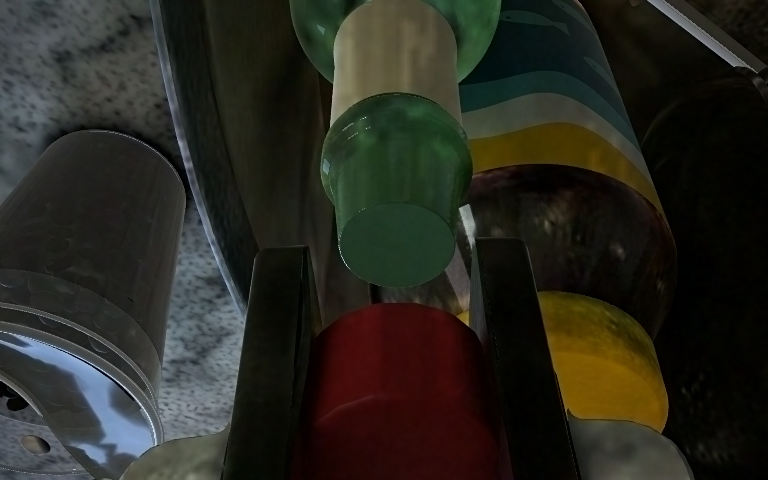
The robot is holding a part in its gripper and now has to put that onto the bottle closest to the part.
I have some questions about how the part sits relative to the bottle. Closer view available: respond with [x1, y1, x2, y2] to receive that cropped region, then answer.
[140, 40, 580, 480]
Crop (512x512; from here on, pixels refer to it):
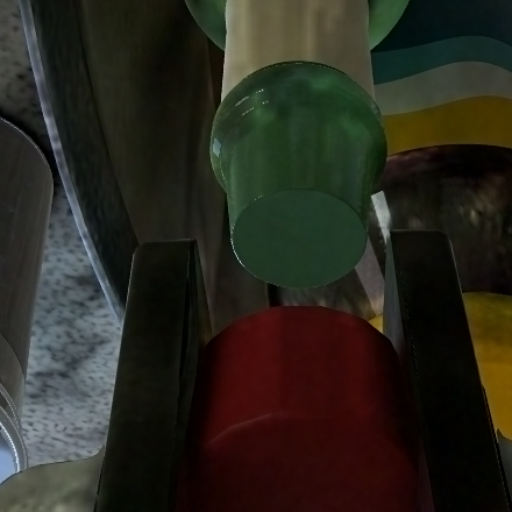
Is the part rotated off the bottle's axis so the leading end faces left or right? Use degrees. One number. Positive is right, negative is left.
-1
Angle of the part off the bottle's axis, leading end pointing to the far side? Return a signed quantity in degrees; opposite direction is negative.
4
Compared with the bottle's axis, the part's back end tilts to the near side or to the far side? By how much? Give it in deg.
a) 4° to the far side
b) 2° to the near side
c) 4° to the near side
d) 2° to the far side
c
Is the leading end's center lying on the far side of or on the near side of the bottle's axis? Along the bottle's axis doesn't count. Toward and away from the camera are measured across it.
near side
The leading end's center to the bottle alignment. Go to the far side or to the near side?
far side
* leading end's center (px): (298, 384)
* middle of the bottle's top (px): (299, 241)
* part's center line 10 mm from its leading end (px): (300, 458)
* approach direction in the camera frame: [0.01, -0.67, 0.75]
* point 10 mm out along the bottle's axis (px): (298, 296)
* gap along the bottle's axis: 25 mm
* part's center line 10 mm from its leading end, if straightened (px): (298, 463)
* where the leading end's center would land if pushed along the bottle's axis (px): (299, 230)
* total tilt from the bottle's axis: 5°
